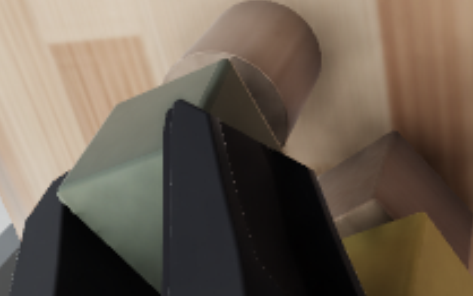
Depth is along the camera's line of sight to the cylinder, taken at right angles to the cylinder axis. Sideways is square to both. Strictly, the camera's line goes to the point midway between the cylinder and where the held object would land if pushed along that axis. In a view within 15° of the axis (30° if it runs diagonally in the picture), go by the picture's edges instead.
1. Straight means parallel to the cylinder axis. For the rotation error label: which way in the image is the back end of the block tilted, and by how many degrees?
Right, 8°
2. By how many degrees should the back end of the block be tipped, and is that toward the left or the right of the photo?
8°, toward the left.
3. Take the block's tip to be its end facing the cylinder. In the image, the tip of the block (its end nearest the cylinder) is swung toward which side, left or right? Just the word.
left
